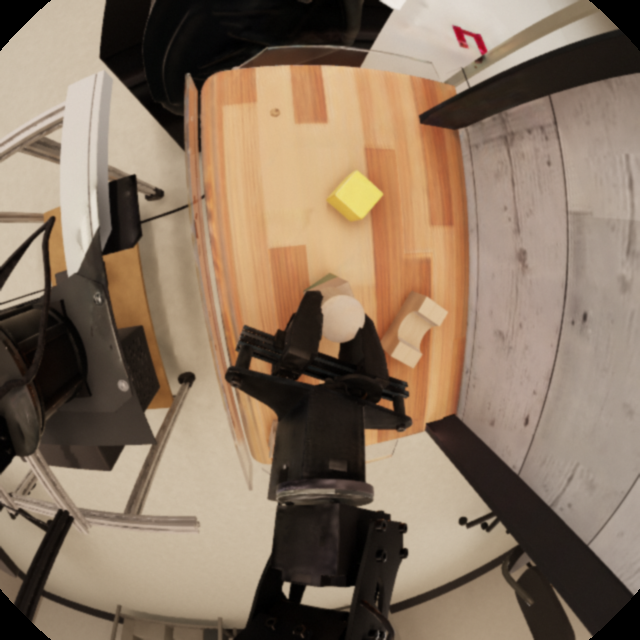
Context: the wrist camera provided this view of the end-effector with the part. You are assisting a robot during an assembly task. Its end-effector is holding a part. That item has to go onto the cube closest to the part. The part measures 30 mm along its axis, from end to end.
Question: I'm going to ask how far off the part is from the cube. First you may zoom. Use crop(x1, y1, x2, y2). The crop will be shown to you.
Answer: crop(270, 260, 380, 370)
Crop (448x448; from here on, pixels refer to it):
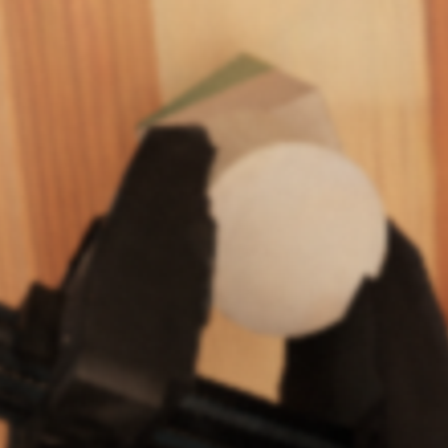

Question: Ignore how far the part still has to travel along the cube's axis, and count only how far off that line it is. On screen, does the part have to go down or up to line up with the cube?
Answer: Down

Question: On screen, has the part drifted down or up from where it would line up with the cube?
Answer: Up

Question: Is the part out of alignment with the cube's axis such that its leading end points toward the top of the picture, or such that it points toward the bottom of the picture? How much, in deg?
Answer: 0°
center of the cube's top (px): [274, 205]
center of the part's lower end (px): [243, 194]
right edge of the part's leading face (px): [326, 191]
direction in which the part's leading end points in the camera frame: [-0.19, -0.26, 0.95]
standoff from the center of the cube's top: 1 mm
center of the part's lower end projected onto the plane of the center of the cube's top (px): [241, 193]
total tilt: 1°
